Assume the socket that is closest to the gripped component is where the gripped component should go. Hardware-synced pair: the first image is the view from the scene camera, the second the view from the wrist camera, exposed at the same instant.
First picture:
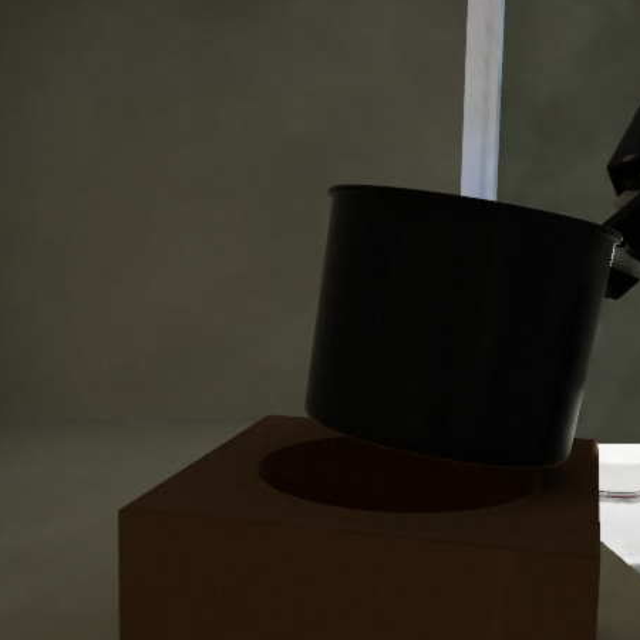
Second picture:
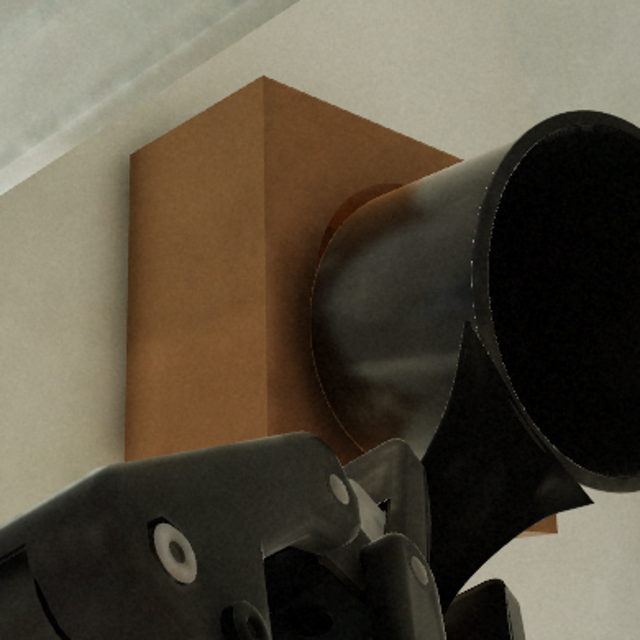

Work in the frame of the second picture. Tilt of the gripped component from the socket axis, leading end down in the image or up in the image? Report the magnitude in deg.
Up, 4°

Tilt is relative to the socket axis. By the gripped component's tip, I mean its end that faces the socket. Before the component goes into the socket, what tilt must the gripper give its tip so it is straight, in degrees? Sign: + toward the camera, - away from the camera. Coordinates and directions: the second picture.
+9°

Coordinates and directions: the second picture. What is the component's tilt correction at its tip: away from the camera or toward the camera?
The tip needs 9° toward the camera.

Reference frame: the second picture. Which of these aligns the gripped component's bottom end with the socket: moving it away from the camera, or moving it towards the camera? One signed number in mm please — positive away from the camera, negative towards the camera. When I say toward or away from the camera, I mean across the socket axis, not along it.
+9.8
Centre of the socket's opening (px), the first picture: (398, 468)
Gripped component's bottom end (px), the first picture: (433, 438)
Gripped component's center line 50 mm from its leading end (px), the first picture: (466, 252)
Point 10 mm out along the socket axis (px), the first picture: (399, 431)
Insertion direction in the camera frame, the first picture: [-0.02, 0.99, 0.12]
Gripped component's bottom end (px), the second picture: (421, 335)
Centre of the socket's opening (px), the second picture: (421, 322)
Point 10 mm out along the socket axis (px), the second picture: (450, 313)
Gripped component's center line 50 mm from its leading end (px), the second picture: (577, 306)
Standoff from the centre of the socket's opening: 7.1 mm
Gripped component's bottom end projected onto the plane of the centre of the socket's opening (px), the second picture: (400, 341)
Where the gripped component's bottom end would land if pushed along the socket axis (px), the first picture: (432, 464)
